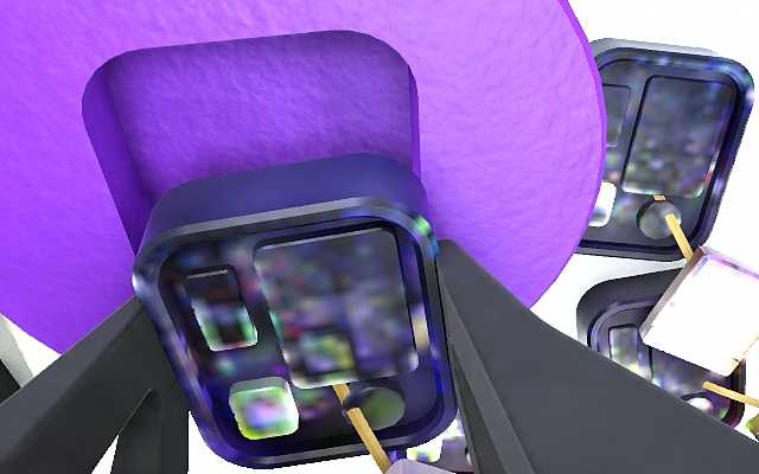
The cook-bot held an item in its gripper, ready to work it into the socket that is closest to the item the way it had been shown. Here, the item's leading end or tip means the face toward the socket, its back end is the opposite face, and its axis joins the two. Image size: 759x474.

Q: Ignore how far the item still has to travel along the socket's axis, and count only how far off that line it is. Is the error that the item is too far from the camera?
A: Yes
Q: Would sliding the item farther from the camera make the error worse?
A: Yes
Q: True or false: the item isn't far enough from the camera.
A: False
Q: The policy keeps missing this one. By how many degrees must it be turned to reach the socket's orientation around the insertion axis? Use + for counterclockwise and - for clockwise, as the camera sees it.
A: -4°
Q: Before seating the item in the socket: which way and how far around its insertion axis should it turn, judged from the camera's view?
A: clockwise 4°
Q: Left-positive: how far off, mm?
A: -6 mm
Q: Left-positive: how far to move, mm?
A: 6 mm
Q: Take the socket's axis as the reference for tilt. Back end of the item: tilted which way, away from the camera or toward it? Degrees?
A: Toward the camera, 5°
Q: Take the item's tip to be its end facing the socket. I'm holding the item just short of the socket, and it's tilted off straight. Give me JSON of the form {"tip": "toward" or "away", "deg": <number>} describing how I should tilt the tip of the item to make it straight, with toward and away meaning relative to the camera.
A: {"tip": "toward", "deg": 5}
